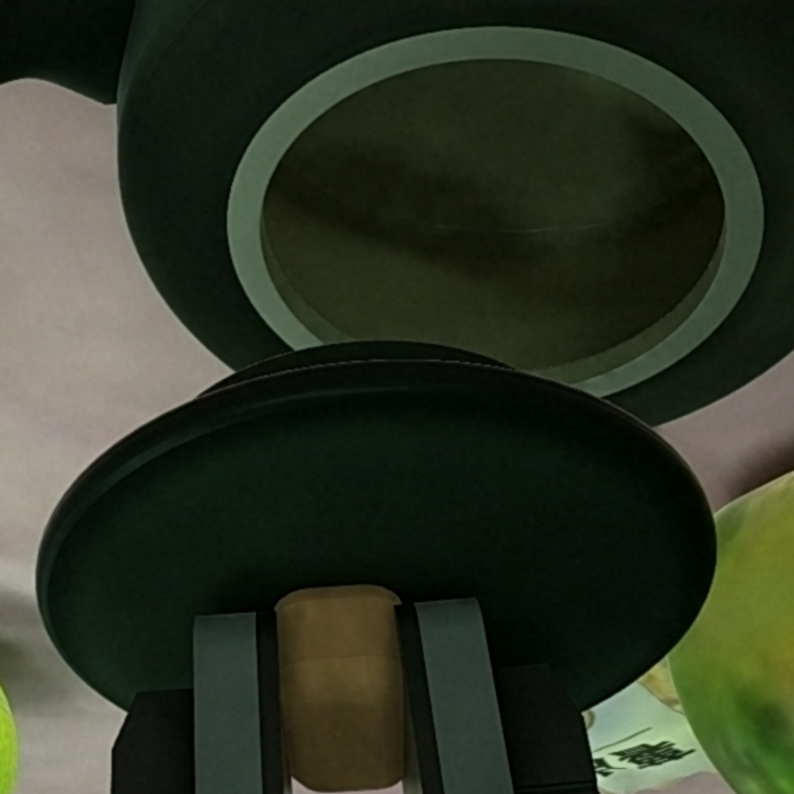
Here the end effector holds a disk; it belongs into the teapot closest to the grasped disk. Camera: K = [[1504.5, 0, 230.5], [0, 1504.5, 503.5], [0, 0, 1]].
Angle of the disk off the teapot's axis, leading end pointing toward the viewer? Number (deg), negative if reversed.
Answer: -1
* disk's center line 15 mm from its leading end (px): (374, 624)
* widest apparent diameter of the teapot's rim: 467 px
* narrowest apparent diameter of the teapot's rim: 333 px
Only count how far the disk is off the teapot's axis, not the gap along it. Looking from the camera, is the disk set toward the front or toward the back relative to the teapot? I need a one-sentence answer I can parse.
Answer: It is set toward the front.
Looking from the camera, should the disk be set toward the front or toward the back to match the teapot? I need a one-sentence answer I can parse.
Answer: It should be set toward the back.
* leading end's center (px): (363, 490)
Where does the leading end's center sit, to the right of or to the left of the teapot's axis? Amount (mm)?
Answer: 10.6 mm left
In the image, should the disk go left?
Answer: No
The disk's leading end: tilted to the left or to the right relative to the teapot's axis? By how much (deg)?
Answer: 8° left
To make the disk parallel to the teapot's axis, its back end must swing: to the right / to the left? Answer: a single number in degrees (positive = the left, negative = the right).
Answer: 8
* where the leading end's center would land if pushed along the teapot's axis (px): (391, 212)
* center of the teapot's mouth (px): (486, 247)
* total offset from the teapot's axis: 11.5 mm
